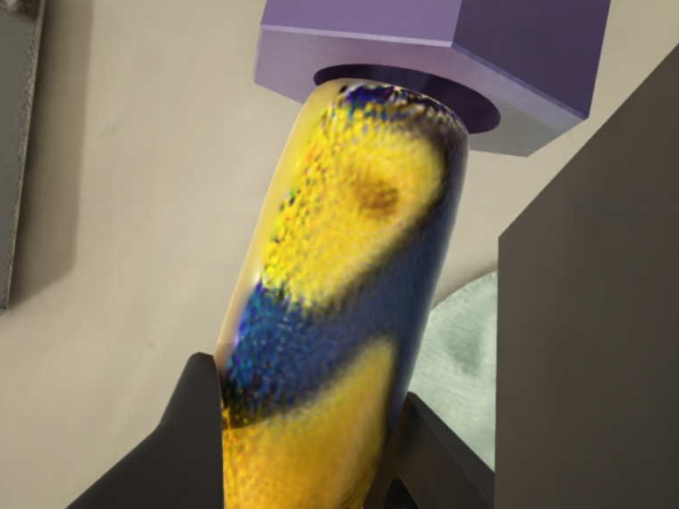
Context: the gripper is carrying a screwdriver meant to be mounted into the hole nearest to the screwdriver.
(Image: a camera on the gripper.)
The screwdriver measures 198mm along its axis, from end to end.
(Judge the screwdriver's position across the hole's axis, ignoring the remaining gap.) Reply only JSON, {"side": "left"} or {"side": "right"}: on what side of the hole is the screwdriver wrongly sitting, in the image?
{"side": "left"}
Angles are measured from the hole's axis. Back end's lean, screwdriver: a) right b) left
b
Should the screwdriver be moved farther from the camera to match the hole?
Yes
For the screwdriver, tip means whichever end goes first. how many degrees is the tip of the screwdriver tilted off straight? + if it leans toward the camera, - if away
+8°
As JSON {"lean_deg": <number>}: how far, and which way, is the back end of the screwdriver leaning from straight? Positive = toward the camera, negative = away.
{"lean_deg": -8}
